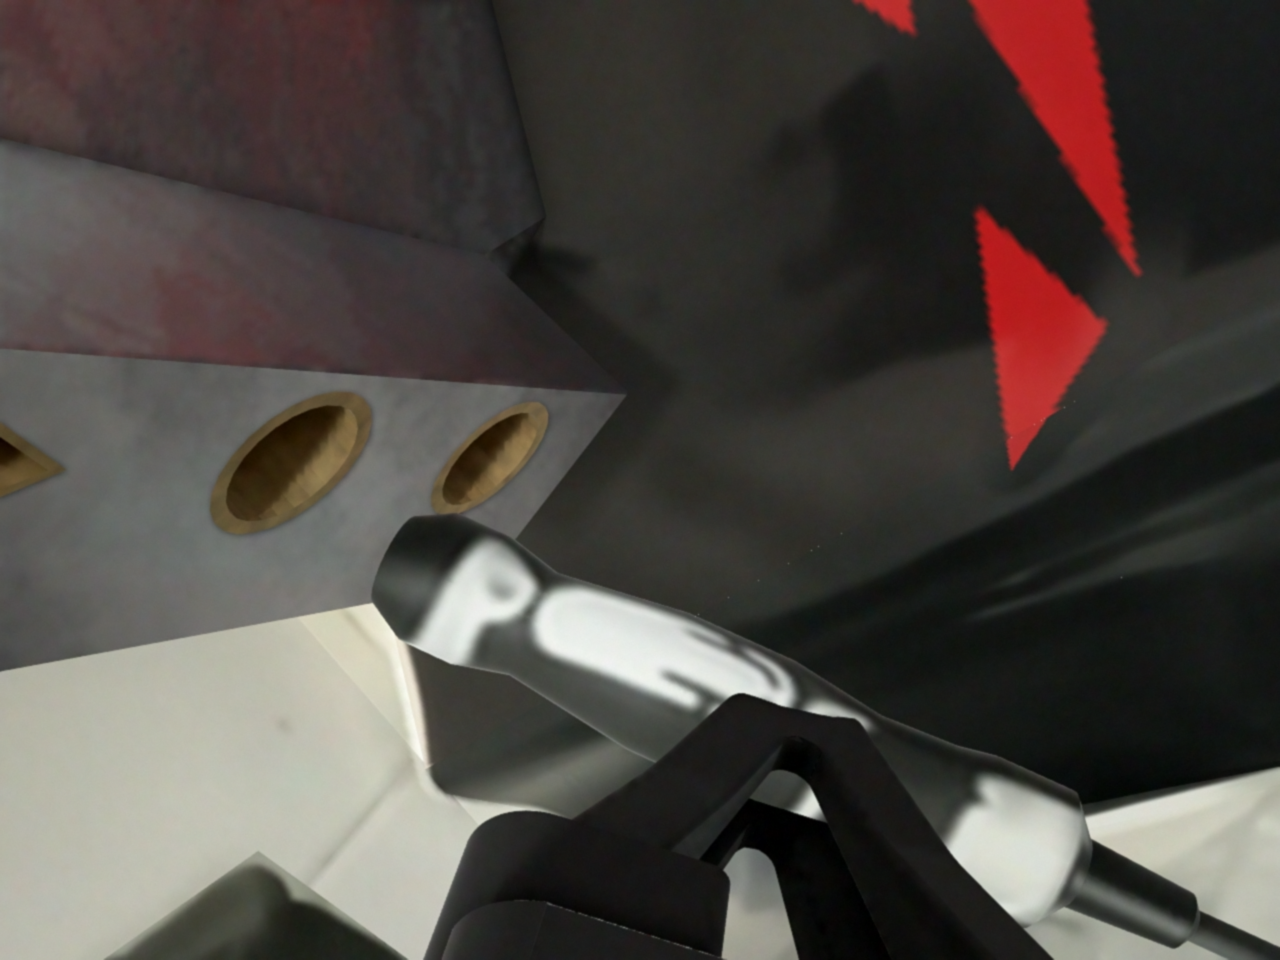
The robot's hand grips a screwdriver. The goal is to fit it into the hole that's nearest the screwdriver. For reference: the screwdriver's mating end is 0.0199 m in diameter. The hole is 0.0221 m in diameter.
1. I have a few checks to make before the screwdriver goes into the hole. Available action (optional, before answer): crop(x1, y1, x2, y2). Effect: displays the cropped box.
crop(140, 220, 880, 960)
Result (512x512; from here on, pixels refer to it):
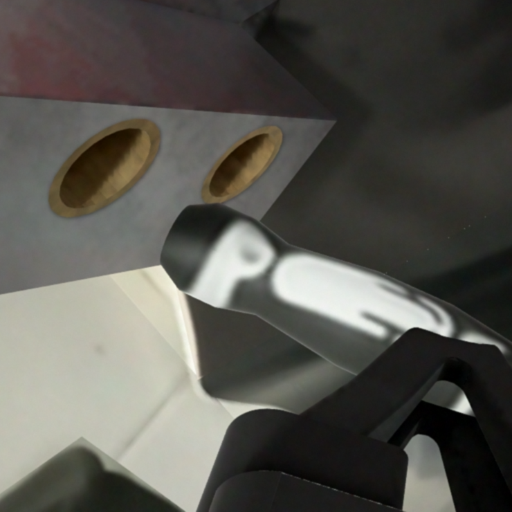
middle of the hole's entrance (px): [106, 169]
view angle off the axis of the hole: 61 degrees
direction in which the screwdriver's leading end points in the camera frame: [-0.91, -0.40, 0.11]
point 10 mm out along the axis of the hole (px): [135, 201]
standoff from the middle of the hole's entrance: 1.8 cm
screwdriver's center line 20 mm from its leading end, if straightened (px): [238, 303]
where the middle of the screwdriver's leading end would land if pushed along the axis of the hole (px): [123, 176]
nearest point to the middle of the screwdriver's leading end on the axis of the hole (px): [161, 229]

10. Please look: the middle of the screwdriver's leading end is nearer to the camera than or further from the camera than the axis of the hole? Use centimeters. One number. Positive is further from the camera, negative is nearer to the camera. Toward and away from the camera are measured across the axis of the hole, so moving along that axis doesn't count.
0.8

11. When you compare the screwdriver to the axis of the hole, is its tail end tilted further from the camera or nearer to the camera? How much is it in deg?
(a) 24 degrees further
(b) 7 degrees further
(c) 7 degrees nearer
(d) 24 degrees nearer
b

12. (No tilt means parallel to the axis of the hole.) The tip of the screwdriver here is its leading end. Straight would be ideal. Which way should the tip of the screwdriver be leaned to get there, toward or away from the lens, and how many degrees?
Away from the lens, 7°

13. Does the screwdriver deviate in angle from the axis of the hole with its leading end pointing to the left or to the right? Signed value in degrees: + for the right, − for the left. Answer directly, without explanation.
-22

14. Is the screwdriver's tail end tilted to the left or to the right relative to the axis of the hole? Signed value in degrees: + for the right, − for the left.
22
